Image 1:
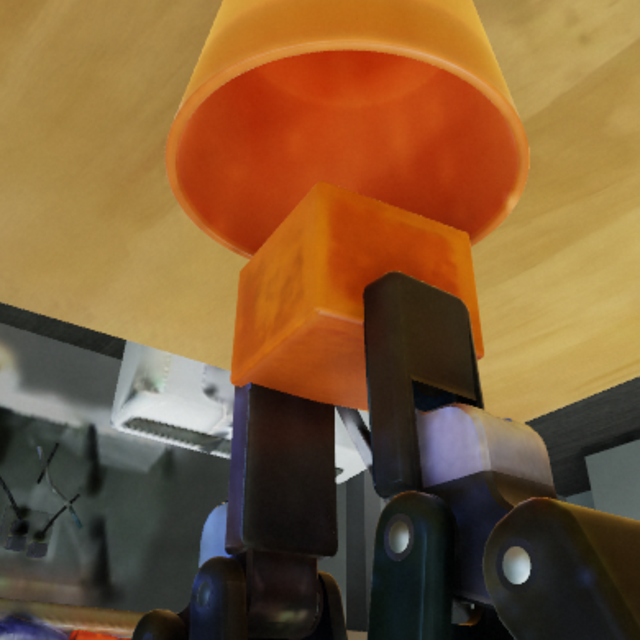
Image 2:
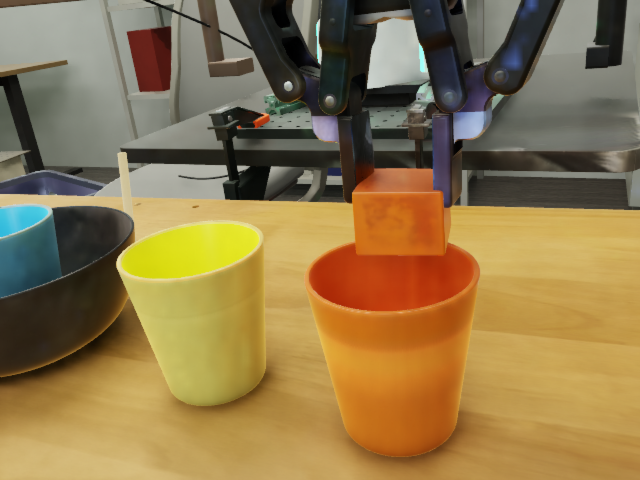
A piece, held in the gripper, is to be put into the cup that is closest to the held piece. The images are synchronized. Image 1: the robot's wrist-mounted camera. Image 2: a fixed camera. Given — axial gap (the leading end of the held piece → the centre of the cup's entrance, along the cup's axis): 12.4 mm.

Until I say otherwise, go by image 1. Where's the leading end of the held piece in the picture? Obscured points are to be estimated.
(350,252)
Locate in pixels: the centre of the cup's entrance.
(347,182)
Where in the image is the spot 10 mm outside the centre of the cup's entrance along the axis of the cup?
(348,219)
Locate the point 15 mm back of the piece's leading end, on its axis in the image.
(352,313)
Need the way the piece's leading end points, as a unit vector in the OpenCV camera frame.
[-0.04, -0.80, 0.60]
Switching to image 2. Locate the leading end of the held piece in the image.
(405,240)
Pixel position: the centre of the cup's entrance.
(390,269)
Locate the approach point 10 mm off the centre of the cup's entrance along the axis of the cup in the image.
(388,249)
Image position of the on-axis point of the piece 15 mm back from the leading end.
(404,207)
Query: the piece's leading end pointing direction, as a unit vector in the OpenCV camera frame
[0.10, 0.93, 0.36]
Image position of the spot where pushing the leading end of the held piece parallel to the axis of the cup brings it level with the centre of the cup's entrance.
(407,265)
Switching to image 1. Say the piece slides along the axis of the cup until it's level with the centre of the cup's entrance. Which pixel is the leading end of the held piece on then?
(349,206)
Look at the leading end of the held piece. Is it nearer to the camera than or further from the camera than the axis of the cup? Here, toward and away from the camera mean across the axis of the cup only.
Further
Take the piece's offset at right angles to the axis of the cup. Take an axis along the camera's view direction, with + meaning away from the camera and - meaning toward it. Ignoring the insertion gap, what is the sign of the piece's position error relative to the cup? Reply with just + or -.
+
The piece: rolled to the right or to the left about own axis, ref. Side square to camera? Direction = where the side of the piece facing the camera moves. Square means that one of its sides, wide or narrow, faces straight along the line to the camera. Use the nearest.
Right
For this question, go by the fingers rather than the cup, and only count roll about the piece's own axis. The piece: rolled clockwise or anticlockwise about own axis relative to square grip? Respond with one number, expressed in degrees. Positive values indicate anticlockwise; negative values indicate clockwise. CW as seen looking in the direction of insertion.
10
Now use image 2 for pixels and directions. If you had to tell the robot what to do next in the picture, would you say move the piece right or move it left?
I'd say move it left.
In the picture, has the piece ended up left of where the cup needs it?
No
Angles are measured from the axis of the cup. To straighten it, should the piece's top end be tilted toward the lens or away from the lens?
Toward the lens, 2 degrees.
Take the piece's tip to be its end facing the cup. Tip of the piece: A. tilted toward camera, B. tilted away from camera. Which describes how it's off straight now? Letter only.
A
